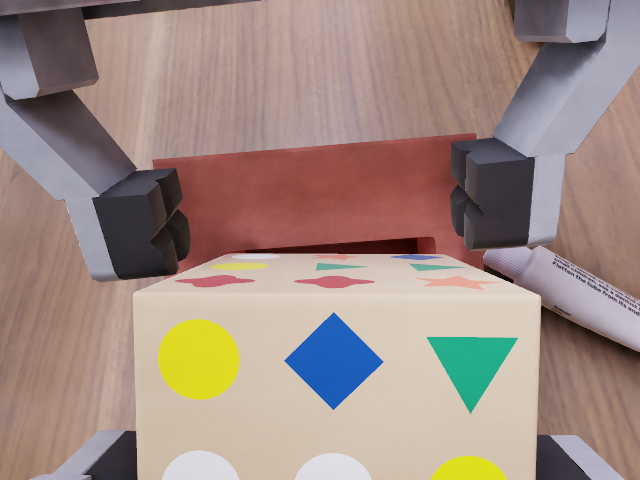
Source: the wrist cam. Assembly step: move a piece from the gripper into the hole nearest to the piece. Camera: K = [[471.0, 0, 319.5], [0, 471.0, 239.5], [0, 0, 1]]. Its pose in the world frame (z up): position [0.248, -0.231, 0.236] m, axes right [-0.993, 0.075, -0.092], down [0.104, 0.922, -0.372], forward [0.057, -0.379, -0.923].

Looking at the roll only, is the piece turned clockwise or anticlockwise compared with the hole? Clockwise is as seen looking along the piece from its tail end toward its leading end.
Clockwise
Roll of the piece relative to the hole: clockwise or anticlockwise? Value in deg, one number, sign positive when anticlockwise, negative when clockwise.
-4
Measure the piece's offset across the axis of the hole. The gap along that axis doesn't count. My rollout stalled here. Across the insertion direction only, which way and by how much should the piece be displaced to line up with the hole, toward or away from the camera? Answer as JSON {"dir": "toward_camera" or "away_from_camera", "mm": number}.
{"dir": "toward_camera", "mm": 0.8}
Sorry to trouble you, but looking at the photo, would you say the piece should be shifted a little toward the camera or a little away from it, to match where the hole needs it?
toward
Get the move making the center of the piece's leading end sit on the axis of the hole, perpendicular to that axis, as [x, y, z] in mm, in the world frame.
[-0.5, -0.7, 0.3]
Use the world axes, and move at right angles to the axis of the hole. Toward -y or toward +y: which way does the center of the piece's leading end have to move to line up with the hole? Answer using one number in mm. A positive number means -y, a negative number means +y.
0.7
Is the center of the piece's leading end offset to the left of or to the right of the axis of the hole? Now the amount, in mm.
0.4 mm left
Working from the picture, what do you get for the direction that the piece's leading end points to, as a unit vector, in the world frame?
[0.01, -0.44, -0.90]
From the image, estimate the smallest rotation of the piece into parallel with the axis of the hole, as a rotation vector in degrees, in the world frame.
[0, 0, 0]
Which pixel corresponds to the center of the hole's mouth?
[336, 347]
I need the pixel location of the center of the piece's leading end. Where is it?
[335, 361]
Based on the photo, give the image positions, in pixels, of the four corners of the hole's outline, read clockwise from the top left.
[224, 251], [435, 235], [447, 442], [242, 453]
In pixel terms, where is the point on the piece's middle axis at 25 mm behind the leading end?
[334, 400]
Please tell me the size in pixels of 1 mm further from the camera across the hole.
3.5
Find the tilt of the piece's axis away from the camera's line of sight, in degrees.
18
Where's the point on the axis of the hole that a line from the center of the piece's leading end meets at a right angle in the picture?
[336, 358]
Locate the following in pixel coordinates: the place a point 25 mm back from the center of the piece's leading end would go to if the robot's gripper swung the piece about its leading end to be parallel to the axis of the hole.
[335, 401]
